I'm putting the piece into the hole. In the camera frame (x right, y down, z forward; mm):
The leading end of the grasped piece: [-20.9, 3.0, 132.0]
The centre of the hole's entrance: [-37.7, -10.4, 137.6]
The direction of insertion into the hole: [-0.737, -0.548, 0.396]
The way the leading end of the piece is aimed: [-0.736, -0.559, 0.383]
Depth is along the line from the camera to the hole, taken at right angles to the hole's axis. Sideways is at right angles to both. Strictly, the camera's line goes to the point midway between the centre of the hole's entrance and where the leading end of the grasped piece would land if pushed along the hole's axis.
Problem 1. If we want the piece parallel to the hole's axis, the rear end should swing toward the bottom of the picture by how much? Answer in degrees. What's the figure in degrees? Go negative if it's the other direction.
0
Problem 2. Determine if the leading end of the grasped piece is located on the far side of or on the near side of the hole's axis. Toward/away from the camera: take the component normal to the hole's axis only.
Far side
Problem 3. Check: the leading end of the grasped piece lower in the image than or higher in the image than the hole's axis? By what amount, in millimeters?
0.3 mm lower
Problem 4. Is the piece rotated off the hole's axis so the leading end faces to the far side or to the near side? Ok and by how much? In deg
1 degree to the near side
